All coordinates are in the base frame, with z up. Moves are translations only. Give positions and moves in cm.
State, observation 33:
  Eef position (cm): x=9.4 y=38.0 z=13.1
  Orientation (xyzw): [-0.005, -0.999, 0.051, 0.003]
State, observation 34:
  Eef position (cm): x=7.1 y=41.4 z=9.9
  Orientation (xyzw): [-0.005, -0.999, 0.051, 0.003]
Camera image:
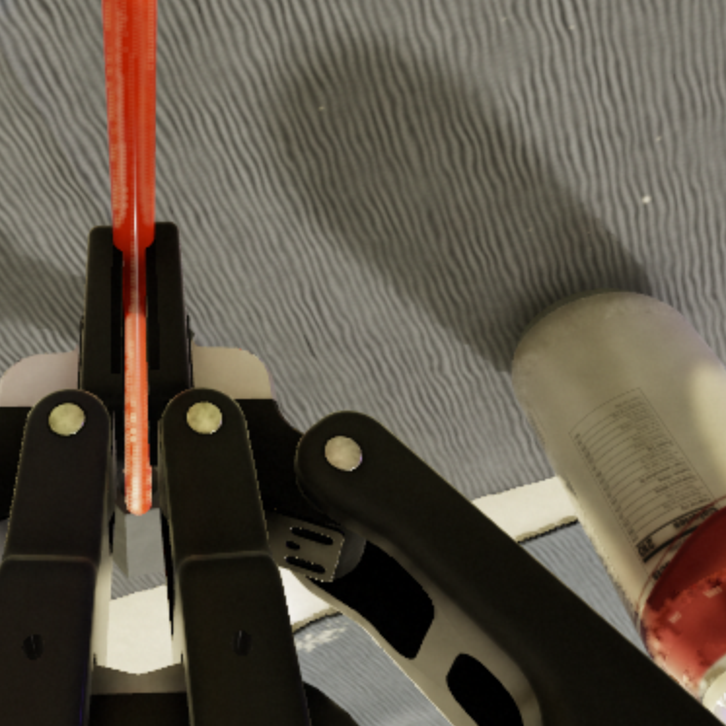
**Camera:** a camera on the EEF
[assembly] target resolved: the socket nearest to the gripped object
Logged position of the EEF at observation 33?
x=9.4 y=38.0 z=13.1
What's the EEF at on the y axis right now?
41.4 cm
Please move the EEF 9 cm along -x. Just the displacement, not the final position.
x=-9.0 y=0.0 z=0.0
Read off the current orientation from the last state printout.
[-0.005, -0.999, 0.051, 0.003]
